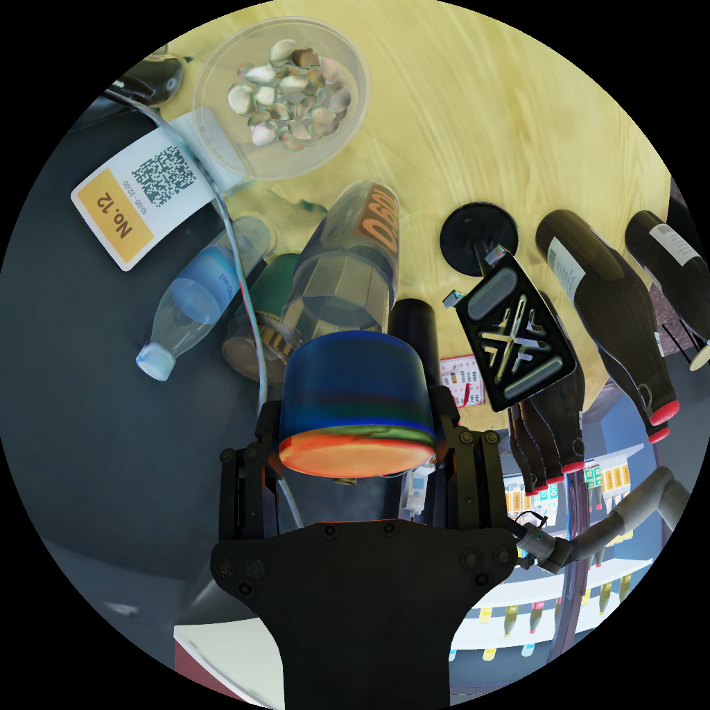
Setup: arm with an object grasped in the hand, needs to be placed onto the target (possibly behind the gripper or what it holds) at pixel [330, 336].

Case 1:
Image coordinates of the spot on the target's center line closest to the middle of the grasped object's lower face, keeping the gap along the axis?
(321, 369)
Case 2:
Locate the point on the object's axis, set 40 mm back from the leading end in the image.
(358, 463)
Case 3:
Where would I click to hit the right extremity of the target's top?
(384, 348)
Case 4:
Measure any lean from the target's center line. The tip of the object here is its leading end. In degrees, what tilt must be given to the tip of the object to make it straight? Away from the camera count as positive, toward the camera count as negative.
-3°
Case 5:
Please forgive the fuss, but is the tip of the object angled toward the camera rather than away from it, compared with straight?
No
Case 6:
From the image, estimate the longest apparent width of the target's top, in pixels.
110 px
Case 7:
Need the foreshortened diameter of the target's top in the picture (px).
71 px
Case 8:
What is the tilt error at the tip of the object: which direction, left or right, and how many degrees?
Left, 10°
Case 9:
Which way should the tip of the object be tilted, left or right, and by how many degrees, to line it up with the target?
Right, 10 degrees
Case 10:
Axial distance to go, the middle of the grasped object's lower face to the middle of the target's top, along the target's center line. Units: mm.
20.6 mm
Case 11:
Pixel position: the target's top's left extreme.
(278, 324)
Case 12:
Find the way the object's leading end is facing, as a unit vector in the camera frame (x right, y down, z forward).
[-0.04, -0.79, 0.62]
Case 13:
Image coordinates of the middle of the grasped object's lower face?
(353, 377)
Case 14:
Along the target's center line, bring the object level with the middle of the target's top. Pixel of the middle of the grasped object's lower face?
(359, 342)
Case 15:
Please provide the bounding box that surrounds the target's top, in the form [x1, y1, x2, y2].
[278, 293, 385, 367]
